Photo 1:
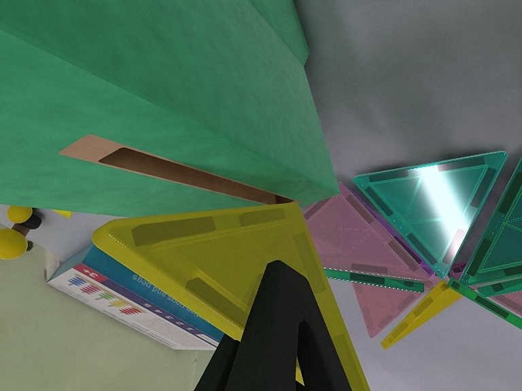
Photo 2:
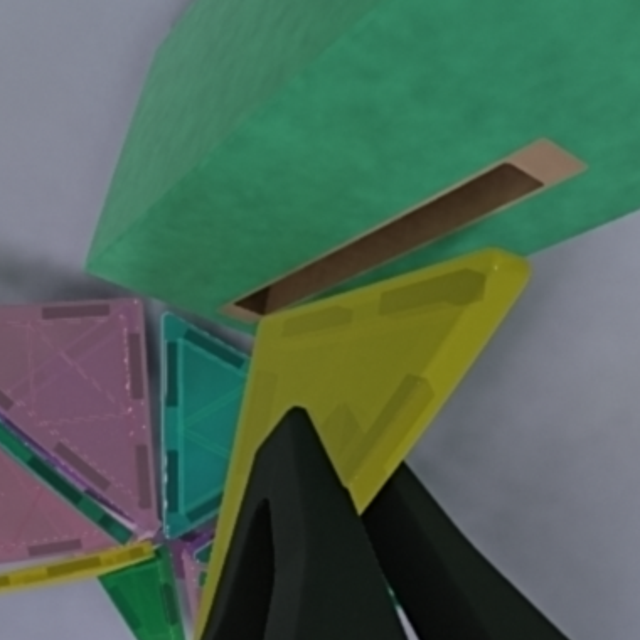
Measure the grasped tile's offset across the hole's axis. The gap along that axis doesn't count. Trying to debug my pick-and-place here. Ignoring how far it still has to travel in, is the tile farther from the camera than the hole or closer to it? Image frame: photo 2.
Closer

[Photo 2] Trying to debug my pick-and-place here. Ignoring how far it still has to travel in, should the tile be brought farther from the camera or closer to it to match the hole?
Farther

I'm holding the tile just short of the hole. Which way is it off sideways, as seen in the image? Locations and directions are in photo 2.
Right.

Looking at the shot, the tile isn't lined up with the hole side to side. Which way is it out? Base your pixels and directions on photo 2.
Right

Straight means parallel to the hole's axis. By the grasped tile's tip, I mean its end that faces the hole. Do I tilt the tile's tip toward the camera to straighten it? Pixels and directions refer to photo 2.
No.
